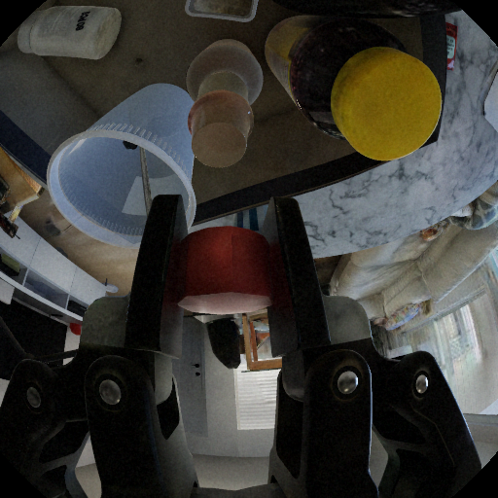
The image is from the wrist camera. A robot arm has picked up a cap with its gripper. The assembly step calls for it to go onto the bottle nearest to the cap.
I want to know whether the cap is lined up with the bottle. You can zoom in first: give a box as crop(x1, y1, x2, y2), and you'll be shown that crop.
crop(100, 90, 410, 400)
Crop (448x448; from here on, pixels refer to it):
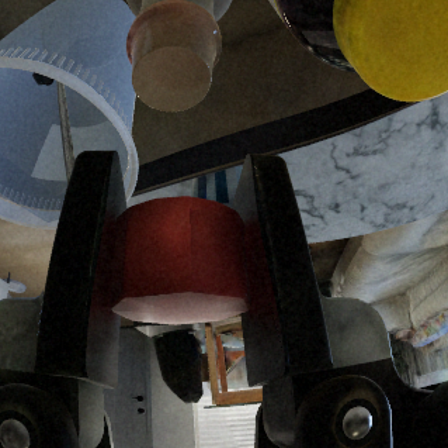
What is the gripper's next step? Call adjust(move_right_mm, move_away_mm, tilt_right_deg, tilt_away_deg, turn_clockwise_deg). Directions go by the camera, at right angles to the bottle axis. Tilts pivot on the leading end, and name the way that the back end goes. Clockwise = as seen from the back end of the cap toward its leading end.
adjust(-2.5, -10.9, 0, -5, 0)
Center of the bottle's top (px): (171,81)
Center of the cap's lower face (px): (178,232)
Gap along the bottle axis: 33.2 mm
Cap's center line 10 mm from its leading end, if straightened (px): (179,283)
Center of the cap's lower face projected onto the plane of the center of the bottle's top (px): (180,118)
